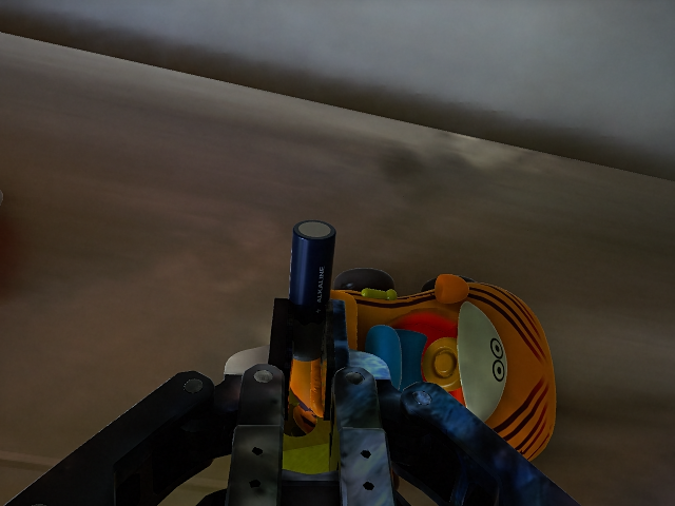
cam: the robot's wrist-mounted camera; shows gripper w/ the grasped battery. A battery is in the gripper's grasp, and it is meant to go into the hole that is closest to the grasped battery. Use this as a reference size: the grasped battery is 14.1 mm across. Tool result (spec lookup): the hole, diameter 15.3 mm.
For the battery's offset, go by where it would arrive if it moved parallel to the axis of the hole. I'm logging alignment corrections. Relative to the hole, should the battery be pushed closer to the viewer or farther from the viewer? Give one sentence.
It should be pushed closer to the viewer.
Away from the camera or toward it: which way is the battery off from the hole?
away
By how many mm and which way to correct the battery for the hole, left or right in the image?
2.0 mm left
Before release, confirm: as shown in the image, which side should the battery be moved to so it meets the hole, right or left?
Left
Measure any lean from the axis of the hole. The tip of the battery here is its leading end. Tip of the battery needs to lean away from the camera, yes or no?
Yes
